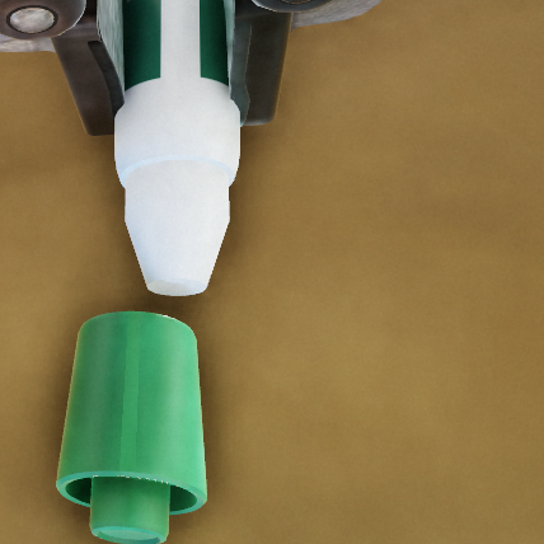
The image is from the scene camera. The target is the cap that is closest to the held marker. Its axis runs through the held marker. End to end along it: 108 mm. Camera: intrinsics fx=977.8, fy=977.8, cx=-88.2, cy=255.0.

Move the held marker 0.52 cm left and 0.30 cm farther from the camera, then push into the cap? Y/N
No. Swing the held marker's rear end 9 deg farther from the camera, pivoting on its leading end. Then make that move, and guide it straight in.
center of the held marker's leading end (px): (176,287)
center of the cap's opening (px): (136,335)
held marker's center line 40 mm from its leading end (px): (176,38)
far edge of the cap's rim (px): (136,355)
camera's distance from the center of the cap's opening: 14.2 cm
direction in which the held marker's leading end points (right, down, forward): [-0.09, 0.94, -0.32]
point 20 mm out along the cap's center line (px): (141,213)
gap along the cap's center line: 0.63 cm
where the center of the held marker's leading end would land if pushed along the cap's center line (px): (175,328)
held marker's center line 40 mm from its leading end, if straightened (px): (181,62)
